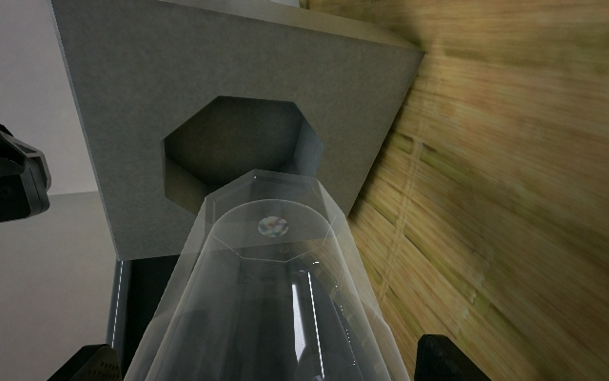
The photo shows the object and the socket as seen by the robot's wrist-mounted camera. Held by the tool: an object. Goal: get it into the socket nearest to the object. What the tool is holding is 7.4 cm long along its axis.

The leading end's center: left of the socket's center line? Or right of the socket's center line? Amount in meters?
Right, 0.0033 m
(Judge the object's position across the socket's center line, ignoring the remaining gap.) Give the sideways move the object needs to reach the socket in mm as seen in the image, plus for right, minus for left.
-3.3 mm
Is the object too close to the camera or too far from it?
Too far
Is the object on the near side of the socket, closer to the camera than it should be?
No
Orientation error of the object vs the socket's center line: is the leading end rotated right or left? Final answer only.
Right
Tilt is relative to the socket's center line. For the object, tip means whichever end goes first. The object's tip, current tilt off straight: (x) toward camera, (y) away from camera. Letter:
y
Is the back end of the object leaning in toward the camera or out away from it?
toward
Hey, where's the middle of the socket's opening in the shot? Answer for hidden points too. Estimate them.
(247, 170)
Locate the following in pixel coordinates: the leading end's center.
(273, 224)
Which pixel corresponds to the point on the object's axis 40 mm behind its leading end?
(271, 343)
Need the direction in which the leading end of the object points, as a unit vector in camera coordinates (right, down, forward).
[-0.07, -0.66, 0.75]
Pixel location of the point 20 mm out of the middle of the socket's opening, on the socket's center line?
(258, 209)
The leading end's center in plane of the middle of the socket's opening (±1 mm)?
No
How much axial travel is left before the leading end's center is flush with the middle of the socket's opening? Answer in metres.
0.0195 m
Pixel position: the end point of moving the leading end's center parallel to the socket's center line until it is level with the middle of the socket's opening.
(261, 187)
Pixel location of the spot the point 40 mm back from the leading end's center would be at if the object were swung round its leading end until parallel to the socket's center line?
(310, 339)
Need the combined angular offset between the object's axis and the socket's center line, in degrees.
15°
